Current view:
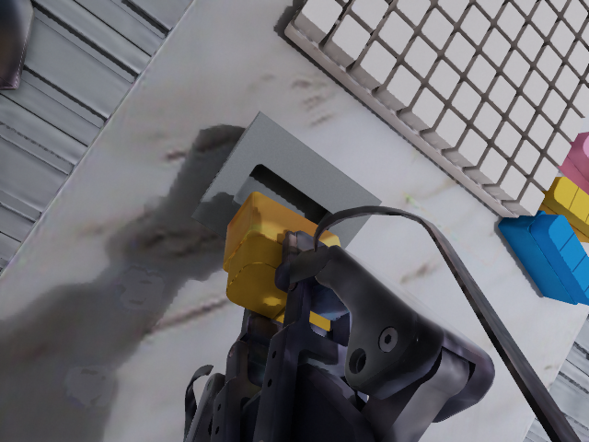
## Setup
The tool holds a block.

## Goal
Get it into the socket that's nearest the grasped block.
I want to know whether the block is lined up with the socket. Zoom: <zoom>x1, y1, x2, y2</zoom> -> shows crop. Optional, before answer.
<zoom>190, 120, 380, 310</zoom>
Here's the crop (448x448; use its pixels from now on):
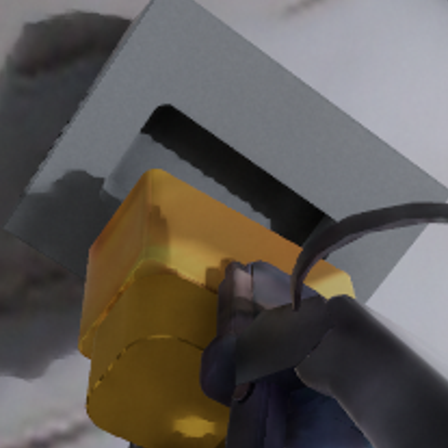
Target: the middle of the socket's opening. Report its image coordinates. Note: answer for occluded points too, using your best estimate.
(223, 213)
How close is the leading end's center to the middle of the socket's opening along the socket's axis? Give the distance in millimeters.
Hard to tell from nearly end-on: roughly 17 to 42 mm. A side view would help.
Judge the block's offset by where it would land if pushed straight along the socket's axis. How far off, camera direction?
7.5 mm too far from the camera.
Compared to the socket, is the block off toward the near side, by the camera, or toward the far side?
Toward the far side, 7.5 mm.
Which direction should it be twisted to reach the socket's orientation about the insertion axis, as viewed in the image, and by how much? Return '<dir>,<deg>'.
clockwise,2
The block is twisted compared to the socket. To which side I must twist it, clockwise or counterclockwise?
Clockwise
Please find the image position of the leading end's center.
(223, 267)
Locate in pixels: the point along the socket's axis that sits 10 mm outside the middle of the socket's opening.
(224, 222)
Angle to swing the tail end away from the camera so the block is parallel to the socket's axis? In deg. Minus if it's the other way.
-18
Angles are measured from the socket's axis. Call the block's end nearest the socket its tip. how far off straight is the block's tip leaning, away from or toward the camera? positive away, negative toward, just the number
-18°
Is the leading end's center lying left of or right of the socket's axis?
left
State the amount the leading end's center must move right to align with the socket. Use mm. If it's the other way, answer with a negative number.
1.6
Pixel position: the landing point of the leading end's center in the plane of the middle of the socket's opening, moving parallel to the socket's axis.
(220, 238)
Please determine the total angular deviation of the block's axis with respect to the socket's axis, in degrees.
18°
